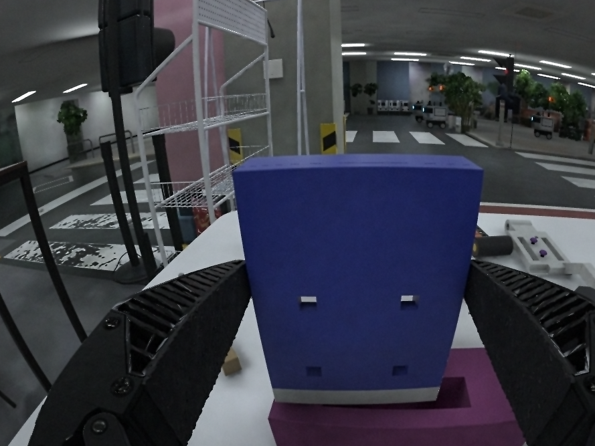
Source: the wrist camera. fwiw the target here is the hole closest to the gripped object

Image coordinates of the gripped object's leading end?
[355, 388]

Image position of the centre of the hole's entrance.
[393, 393]

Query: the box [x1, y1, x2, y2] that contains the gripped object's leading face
[275, 370, 435, 402]

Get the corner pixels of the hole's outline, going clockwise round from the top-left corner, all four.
[319, 374], [464, 376], [471, 407], [313, 405]

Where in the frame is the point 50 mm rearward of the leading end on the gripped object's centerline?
[357, 308]

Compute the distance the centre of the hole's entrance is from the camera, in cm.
16.9 cm

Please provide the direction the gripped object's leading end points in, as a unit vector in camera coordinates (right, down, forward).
[0.03, 0.90, 0.44]

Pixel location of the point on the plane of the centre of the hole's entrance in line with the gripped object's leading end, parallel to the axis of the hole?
[355, 393]

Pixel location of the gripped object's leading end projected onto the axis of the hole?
[394, 387]

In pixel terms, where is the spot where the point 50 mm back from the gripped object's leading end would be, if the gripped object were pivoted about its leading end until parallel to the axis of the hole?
[357, 308]

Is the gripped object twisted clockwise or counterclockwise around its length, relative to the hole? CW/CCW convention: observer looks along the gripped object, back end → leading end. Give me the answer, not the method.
counterclockwise

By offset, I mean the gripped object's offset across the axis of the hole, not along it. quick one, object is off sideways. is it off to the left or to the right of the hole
to the left
